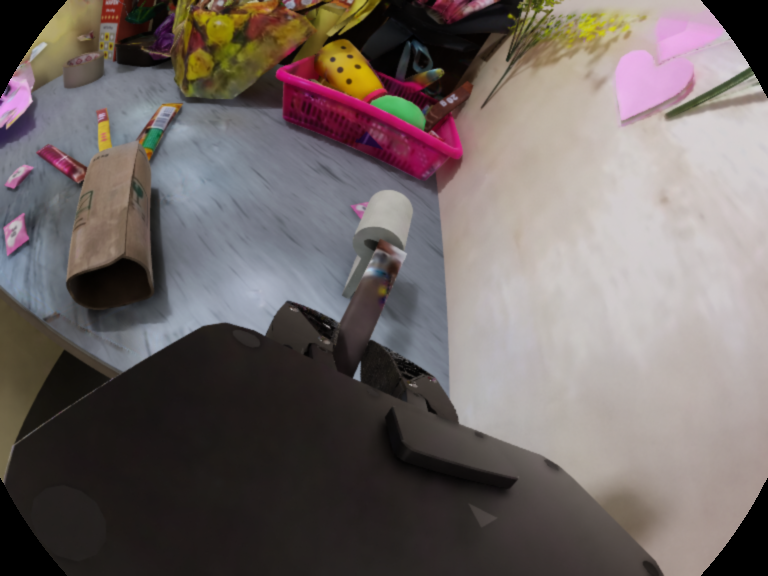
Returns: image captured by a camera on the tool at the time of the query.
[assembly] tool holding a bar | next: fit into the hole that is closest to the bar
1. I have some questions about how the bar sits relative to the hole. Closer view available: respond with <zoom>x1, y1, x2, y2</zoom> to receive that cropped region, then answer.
<zoom>320, 230, 450, 360</zoom>
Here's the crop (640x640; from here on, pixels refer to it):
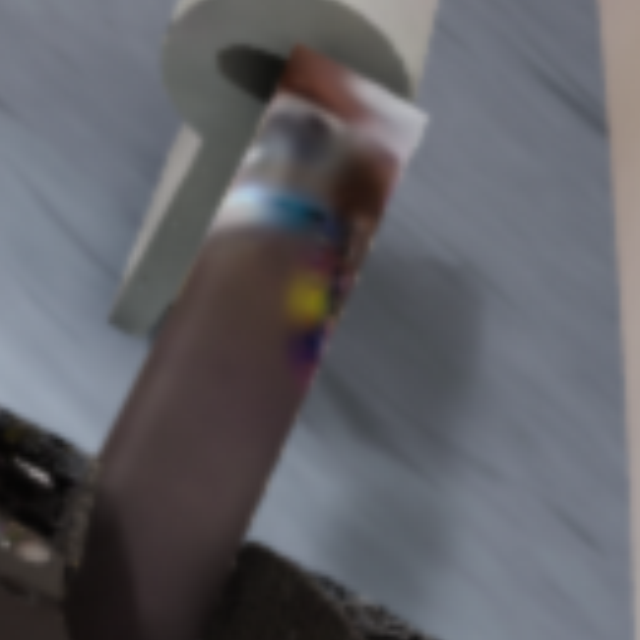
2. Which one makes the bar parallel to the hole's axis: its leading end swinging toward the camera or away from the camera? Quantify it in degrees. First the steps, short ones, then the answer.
Leading end at x=363, y=78
50 mm back along its center line: x=230, y=366
If it were straight, that would be at x=293, y=344
The difference has a component of 47.9 px away from the camera
At about 4.84 px/mm, that's 47.9 / 4.84 = 9.9 mm
Its rear end leans asin(9.9 / 50) = 11° that way, so its leading end points toward the camera
So: 11° away
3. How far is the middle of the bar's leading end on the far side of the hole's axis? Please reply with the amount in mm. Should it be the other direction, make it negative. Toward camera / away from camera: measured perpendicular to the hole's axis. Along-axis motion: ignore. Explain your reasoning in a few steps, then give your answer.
Leading end at x=363, y=78, hole at x=285, y=86
Gap along the axis ≈ 2.7 mm
Pushed straight in, it lands at x=367, y=66
Its miss has a component of 41.4 px toward the camera
Scale that way ≈ 5.03 px/mm
Offset = 41.4 / 5.03 = 8.2 mm
So: -8.2
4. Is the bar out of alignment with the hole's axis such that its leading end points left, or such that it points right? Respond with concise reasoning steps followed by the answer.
Leading end at x=363, y=78
50 mm back along its center line: x=230, y=366
If it were straight, that would be at x=293, y=344
The difference has a component of 53.3 px left
At about 8.05 px/mm, that's 53.3 / 8.05 = 6.6 mm
Its rear end leans asin(6.6 / 50) = 8° that way, so its leading end points right
So: Right
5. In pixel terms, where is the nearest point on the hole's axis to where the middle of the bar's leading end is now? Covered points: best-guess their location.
x=281, y=97
